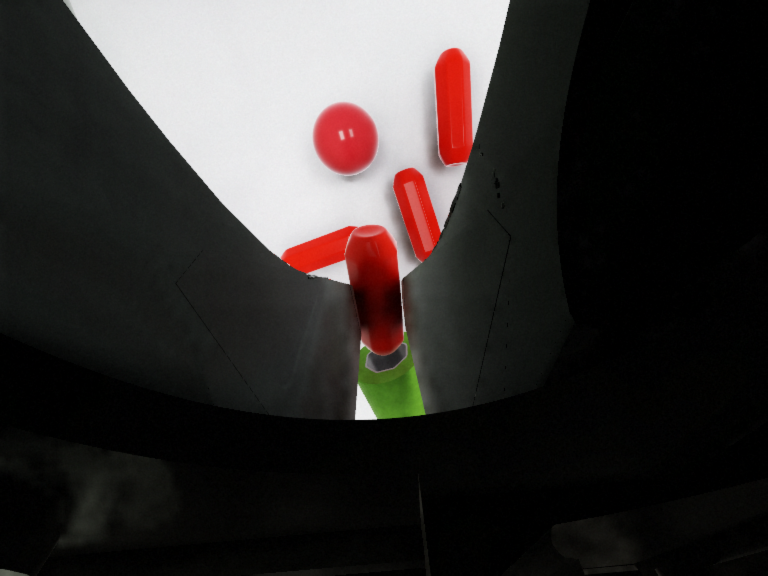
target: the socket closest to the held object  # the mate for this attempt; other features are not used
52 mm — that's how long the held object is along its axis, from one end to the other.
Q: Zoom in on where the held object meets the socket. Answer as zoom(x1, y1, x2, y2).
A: zoom(250, 230, 450, 430)
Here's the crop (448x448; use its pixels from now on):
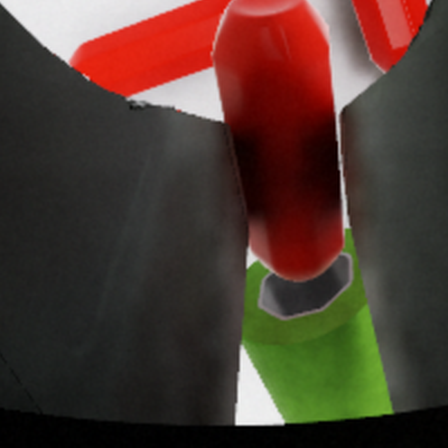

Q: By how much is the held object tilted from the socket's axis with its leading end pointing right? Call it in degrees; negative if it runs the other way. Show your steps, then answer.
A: Leading end at (300, 259)
50 mm back along its center line: (267, 14)
If it were straight, that would be at (187, 15)
The difference has a component of 69.5 px right
At about 6.67 px/mm, that's 69.5 / 6.67 = 10.4 mm
Its back end leans asin(10.4 / 50) = 12° that way, so its leading end points left
Final answer: -12

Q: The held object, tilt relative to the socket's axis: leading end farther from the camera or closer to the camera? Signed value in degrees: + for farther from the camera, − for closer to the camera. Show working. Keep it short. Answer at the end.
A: If it were straight, the held object would be seen about 56° from end-on
It's seen about 44° from end-on
Its back end leans 56 - 44 = 12° closer to the camera, so its leading end points farther from the camera
Final answer: +12

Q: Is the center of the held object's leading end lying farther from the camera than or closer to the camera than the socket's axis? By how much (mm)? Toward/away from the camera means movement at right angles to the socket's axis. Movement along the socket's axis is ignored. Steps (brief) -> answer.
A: Leading end at (300, 259), socket at (305, 280)
Gap along the axis ≈ 7.6 mm
Pushed straight in, it lands at (314, 289)
Its miss has a component of 12.1 px closer to the camera
Scale that way ≈ 3.14 px/mm
Offset = 12.1 / 3.14 = 3.9 mm
Final answer: Closer, 3.9 mm
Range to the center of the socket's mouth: 13.2 cm
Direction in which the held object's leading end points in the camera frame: [0.10, 0.82, 0.57]
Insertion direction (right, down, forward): [0.35, 0.84, 0.41]
